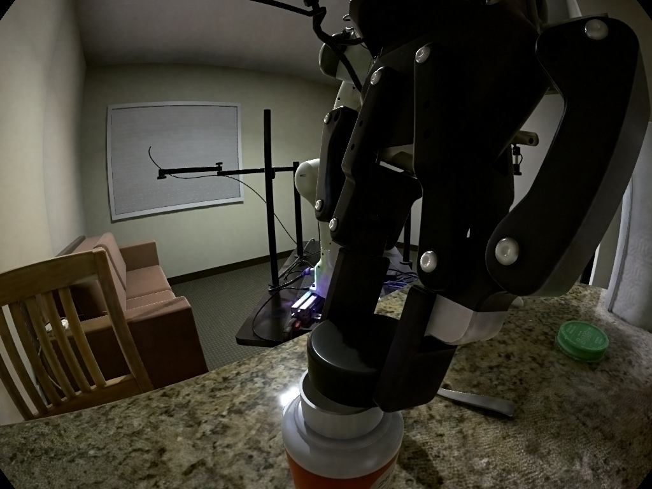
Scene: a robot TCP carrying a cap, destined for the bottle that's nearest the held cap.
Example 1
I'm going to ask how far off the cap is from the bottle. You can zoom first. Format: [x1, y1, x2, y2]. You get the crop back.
[250, 269, 470, 489]
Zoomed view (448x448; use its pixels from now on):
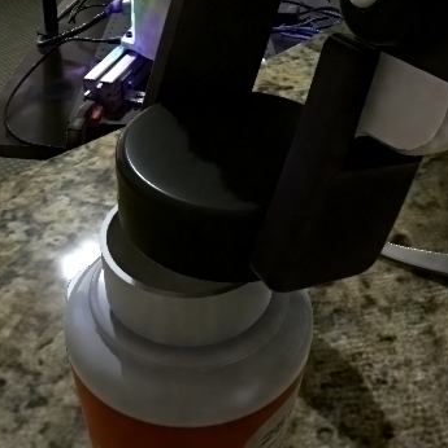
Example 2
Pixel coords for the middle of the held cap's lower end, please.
(229, 205)
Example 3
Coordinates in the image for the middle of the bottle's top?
(188, 232)
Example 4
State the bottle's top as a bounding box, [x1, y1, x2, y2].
[99, 180, 277, 298]
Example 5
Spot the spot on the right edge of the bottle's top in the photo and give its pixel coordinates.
(279, 232)
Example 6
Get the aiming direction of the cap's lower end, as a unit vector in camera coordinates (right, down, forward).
[0.01, 0.97, 0.23]
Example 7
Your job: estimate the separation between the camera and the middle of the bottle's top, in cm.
10.2 cm
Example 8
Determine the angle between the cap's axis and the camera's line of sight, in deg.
50.5
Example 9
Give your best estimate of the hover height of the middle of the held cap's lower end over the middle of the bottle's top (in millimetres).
2.9
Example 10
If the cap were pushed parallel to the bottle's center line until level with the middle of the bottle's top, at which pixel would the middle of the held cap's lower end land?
(229, 217)
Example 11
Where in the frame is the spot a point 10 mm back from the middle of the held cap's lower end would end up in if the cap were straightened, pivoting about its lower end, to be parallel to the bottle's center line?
(231, 161)
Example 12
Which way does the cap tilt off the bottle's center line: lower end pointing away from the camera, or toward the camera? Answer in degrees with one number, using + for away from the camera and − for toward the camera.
-0.6
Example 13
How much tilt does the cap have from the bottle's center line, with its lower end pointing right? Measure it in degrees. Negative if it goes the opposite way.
-1.5
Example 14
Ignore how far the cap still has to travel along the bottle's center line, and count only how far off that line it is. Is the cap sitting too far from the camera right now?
Yes
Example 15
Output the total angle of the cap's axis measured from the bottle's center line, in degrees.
1.6
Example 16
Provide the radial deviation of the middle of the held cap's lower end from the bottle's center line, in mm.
8.5
